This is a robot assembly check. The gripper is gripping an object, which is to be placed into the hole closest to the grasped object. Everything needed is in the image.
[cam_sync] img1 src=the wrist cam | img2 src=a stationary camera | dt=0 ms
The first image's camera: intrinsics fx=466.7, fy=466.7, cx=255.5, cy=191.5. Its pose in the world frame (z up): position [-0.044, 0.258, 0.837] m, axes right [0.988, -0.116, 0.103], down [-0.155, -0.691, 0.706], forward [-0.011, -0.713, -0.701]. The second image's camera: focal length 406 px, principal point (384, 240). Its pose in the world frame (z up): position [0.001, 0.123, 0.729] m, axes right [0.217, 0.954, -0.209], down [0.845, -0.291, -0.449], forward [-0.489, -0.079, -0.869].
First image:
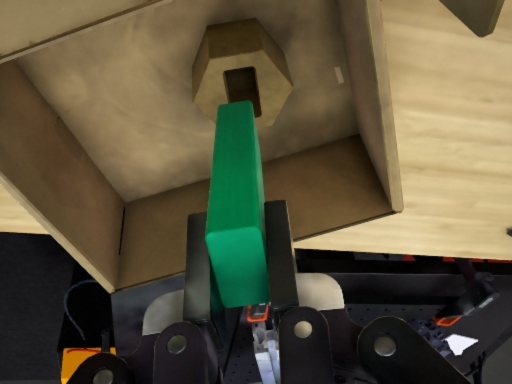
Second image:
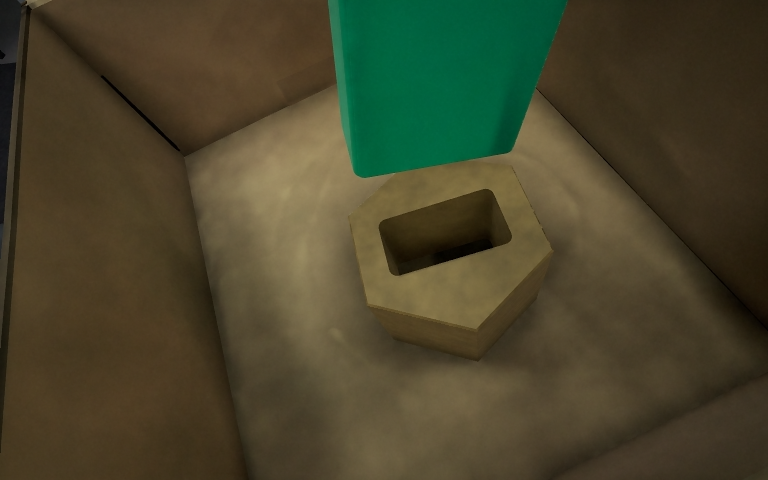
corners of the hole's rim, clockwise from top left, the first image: (221, 71), (255, 65), (262, 116), (231, 121)
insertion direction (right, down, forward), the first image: [-0.10, -0.71, 0.70]
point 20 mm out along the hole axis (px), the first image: (246, 119)
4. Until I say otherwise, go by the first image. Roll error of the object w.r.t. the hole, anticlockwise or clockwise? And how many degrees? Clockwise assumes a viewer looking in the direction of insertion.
anticlockwise, 1 deg
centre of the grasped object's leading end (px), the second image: (425, 136)
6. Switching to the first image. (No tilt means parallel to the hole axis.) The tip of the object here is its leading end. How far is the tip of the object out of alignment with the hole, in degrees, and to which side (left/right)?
3 degrees, right
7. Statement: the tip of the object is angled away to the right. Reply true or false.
true
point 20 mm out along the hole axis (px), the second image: (433, 183)
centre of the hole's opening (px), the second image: (442, 231)
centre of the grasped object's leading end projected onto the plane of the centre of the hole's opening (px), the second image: (440, 217)
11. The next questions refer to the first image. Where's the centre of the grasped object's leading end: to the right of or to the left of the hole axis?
left
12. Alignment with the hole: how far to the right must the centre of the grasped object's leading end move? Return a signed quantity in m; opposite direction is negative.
+0.0039
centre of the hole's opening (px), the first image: (242, 94)
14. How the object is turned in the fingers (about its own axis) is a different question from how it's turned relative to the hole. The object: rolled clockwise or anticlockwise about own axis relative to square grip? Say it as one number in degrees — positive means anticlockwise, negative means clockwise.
0
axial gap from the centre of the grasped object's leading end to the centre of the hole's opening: 0.0294 m
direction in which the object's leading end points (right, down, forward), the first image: [-0.03, -0.54, 0.84]
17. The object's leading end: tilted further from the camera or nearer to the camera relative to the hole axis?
further
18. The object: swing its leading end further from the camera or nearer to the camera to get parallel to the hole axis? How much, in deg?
nearer, 13 deg
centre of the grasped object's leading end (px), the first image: (239, 132)
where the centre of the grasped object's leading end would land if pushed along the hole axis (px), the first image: (234, 95)
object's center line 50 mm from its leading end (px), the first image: (240, 193)
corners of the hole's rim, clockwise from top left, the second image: (376, 221), (490, 186), (514, 241), (391, 278)
